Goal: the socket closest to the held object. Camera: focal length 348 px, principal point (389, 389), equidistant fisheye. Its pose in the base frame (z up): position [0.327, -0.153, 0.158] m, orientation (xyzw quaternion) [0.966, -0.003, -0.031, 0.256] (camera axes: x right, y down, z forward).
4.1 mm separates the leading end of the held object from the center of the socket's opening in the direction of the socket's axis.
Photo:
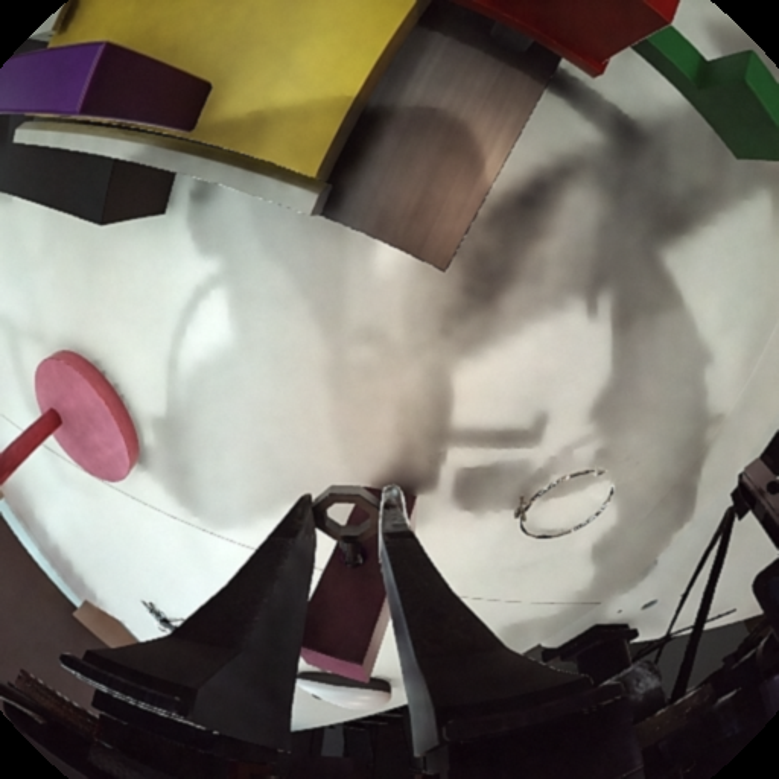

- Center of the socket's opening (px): (353, 555)
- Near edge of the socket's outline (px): (356, 566)
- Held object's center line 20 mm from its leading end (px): (349, 528)
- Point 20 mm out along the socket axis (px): (348, 523)
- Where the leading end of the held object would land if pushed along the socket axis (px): (354, 571)
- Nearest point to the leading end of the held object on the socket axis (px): (352, 549)
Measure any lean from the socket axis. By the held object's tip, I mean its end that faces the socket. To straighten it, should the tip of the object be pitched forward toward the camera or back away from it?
The tip should be pitched back away from the camera.
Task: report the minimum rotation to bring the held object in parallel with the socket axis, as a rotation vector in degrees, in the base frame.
[7, 0, 0]
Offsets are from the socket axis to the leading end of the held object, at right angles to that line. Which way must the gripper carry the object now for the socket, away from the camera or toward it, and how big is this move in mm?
Away from the camera, 7 mm.
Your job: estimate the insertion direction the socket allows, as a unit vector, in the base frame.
[0.00, -1.00, 0.00]
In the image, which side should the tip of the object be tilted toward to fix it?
Right
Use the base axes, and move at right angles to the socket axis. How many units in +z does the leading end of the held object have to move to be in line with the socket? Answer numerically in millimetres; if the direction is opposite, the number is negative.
-7
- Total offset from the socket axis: 7 mm
